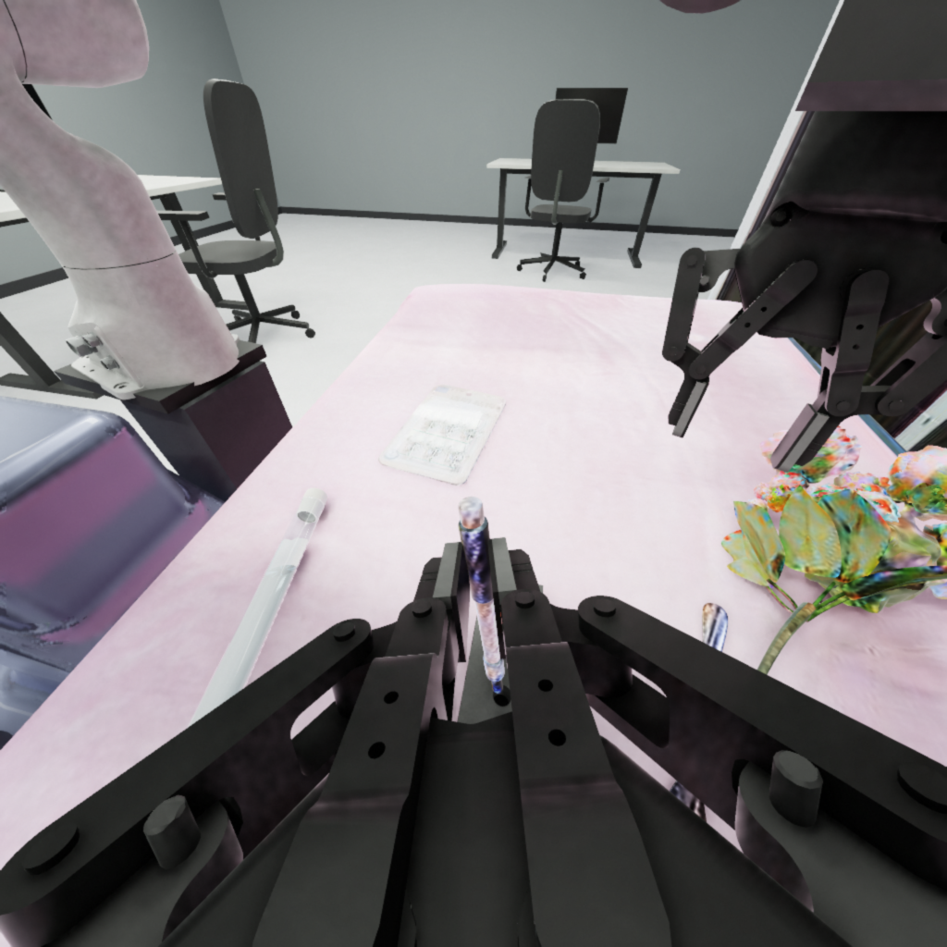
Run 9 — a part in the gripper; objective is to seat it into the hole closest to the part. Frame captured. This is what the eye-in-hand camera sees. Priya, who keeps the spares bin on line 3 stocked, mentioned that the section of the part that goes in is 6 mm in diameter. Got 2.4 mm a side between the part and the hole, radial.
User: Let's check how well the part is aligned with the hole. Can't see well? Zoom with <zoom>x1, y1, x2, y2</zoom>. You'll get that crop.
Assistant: <zoom>450, 640, 550, 740</zoom>
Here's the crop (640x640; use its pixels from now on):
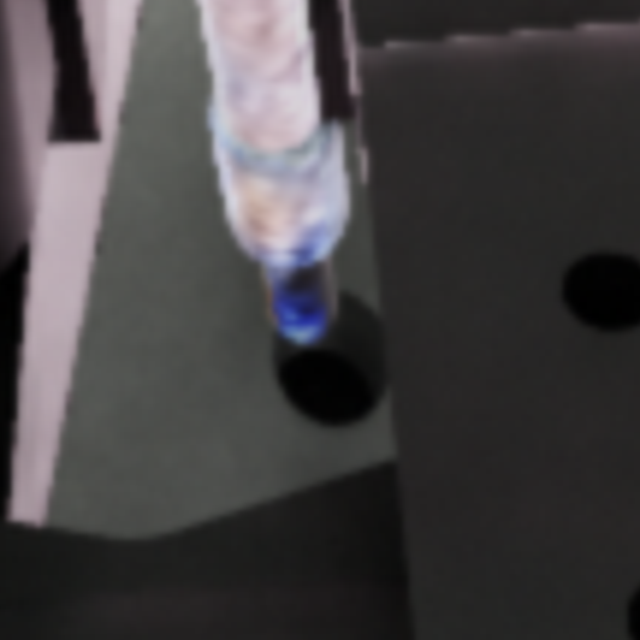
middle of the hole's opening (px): [332, 356]
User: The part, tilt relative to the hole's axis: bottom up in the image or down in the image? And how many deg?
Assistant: down, 8°
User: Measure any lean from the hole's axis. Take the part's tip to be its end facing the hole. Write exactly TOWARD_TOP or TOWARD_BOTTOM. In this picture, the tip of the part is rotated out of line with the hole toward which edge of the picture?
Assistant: TOWARD_BOTTOM
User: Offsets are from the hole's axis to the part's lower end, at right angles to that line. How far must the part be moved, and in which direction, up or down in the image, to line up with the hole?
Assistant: 2 mm down
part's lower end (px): [303, 310]
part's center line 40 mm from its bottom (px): [269, 85]
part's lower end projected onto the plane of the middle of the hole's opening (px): [299, 334]
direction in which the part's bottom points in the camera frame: [0.11, 0.80, 0.59]
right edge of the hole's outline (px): [392, 356]
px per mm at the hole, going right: 11.0
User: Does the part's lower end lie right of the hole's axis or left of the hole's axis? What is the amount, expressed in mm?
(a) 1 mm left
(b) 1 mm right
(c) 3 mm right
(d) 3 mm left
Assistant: d
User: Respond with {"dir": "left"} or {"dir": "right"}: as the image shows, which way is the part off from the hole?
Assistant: {"dir": "left"}
